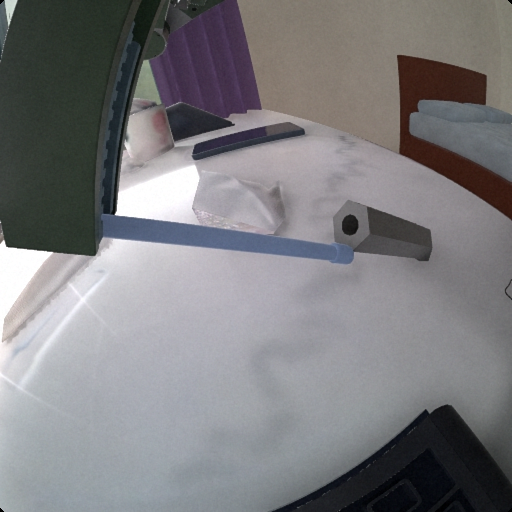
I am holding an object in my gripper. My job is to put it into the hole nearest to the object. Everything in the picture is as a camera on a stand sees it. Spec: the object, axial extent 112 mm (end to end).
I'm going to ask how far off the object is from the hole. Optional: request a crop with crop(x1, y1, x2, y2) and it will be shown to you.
crop(250, 200, 390, 340)
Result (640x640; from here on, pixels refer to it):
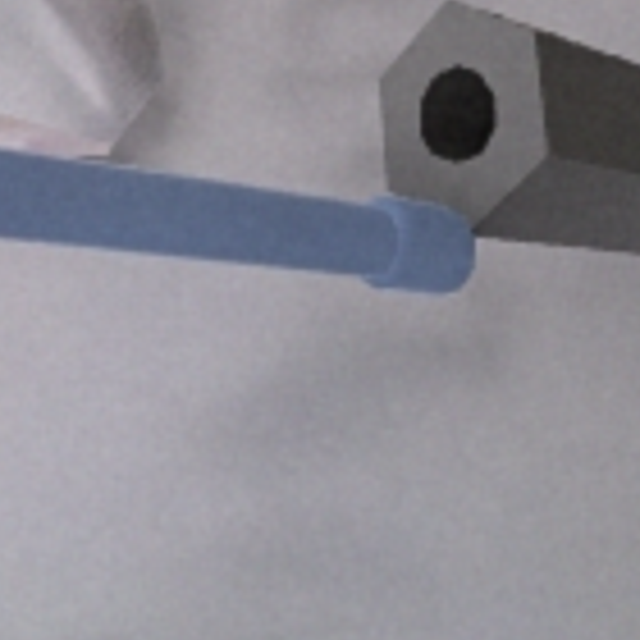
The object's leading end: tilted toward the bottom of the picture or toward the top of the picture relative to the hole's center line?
Down
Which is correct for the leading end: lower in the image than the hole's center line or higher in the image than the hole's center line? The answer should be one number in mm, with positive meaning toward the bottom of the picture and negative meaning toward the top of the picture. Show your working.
Leading end at (447, 252), hole at (457, 114)
Gap along the axis ≈ 0.9 mm
Pushed straight in, it lands at (455, 252)
Its miss has a component of 137.5 px toward the bottom of the picture
Scale that way ≈ 12.85 px/mm
Offset = 137.5 / 12.85 = 10.7 mm
Answer: 10.7
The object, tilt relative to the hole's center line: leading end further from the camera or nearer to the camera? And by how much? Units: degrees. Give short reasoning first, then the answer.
If it were straight, the object would be seen about 40° from end-on
It's seen about 44° from end-on
Its rear end leans 44 - 40 = 4° further from the camera, so its leading end points nearer to the camera
Answer: 4 deg nearer
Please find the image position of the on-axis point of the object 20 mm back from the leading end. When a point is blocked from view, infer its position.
(240, 219)
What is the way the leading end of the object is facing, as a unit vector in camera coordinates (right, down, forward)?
[0.90, 0.11, 0.41]
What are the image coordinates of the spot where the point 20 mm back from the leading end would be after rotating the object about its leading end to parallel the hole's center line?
(253, 236)
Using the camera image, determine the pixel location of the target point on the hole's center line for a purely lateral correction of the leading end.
(450, 112)
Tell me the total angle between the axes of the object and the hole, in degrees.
5
